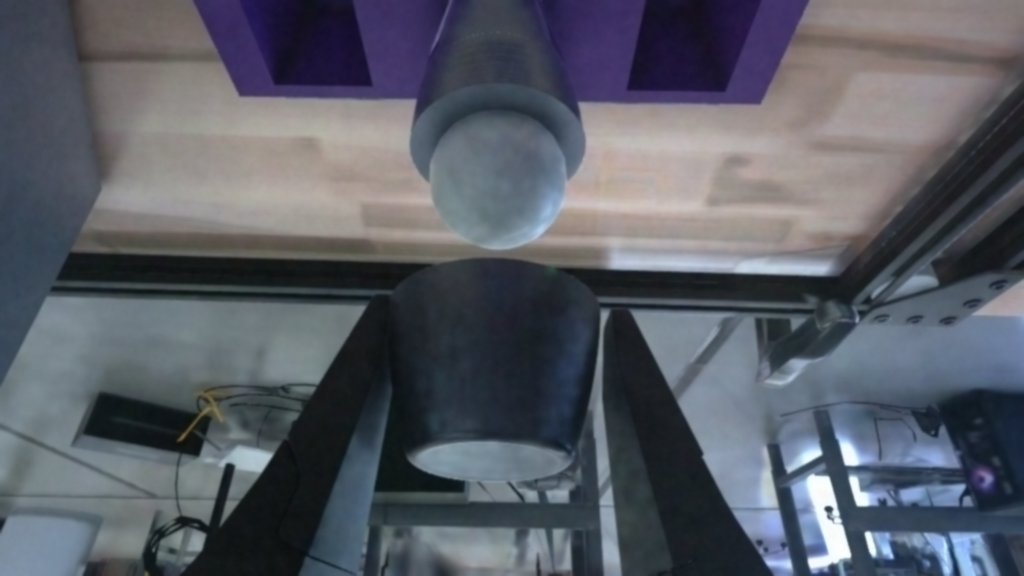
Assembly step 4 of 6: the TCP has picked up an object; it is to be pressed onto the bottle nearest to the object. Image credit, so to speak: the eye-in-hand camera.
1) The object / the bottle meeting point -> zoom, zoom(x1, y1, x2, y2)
zoom(290, 120, 690, 520)
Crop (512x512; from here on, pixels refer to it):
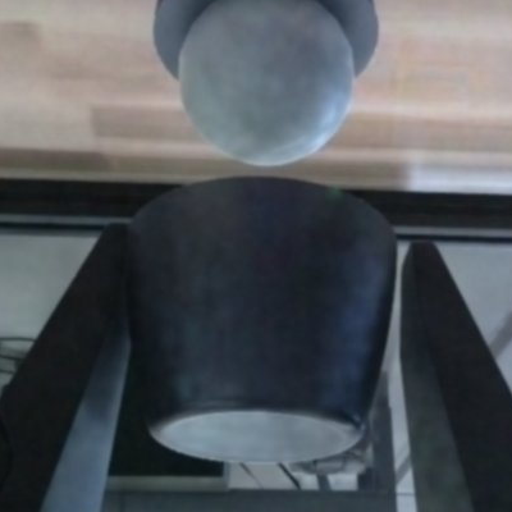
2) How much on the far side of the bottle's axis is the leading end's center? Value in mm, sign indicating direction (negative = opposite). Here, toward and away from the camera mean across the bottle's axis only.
+1.6
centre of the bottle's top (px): (264, 147)
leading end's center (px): (262, 251)
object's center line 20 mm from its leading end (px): (257, 365)
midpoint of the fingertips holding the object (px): (262, 252)
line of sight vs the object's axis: 61 deg
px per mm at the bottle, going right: 5.5
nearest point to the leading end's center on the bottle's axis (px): (261, 246)
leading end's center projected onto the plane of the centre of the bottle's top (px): (265, 152)
